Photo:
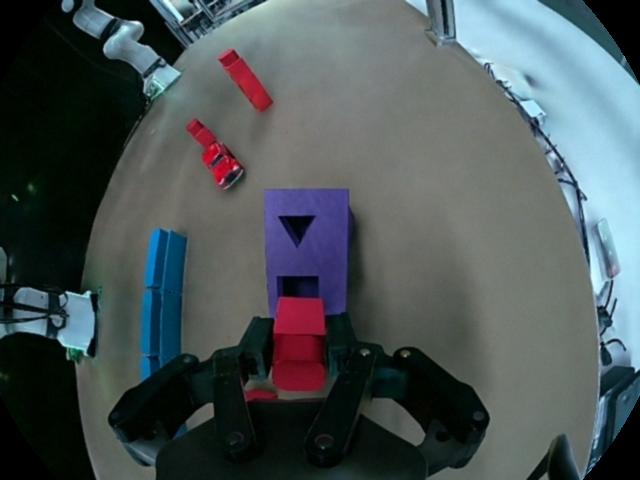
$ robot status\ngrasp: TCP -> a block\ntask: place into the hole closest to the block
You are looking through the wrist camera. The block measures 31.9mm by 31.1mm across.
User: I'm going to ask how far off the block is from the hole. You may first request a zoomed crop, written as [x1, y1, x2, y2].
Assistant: [180, 200, 370, 390]
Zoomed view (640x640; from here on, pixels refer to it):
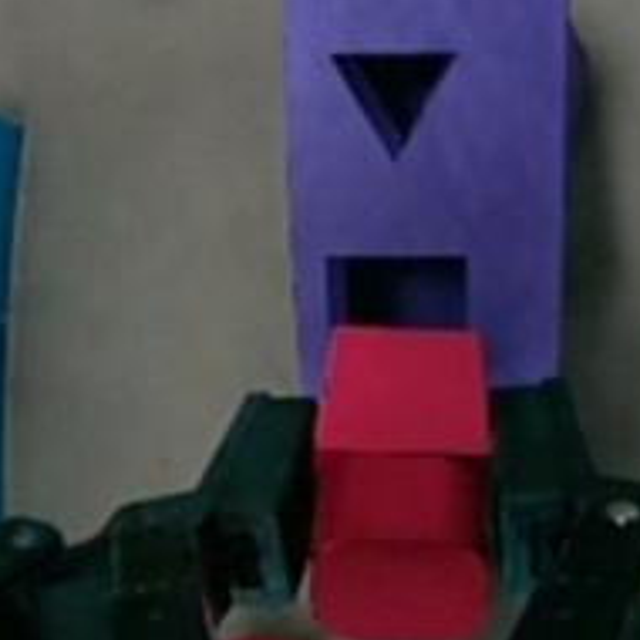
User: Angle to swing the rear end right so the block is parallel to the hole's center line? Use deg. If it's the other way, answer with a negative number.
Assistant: -2
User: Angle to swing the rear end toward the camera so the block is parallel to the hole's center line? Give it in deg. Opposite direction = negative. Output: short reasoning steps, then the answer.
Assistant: Leading end at (406,387)
50 mm back along its center line: (399,559)
If it were straight, that would be at (393,518)
The difference has a component of 43.2 px away from the camera
At about 4.53 px/mm, that's 43.2 / 4.53 = 9.5 mm
Its rear end leans asin(9.5 / 50) = 11° that way, so its leading end points toward the camera
So: 11
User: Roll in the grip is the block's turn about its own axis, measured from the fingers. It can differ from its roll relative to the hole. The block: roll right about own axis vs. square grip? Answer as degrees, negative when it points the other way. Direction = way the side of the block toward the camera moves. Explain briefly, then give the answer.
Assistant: Across its leading end, its midline runs from (335,384) to (476,390)
Square in the fingers, that would run from (336,390) to (476,383)
So it's rolled about 7° right
So: 7
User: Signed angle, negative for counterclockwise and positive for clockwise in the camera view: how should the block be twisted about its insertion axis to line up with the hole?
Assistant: -3°
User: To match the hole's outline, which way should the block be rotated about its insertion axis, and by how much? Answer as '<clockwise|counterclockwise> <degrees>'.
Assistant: counterclockwise 3
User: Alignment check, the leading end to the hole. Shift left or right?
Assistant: left
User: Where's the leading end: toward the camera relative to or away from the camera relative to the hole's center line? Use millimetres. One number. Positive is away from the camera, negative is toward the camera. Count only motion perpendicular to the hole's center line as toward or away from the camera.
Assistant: 8.8
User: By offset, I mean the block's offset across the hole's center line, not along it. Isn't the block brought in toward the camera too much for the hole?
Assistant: No
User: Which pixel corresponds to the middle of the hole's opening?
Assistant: (398,324)
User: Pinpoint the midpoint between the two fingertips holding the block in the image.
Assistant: (406,428)
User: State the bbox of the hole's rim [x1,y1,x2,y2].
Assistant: [325, 256, 468, 388]
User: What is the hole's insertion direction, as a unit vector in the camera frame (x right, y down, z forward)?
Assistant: [-0.03, -0.16, 0.99]
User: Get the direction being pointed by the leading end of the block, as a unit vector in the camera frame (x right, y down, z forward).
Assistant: [-0.04, -0.35, 0.94]
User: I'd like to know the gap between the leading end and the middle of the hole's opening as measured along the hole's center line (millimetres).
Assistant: 14.8 mm
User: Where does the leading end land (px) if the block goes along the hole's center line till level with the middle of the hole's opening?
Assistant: (409,360)
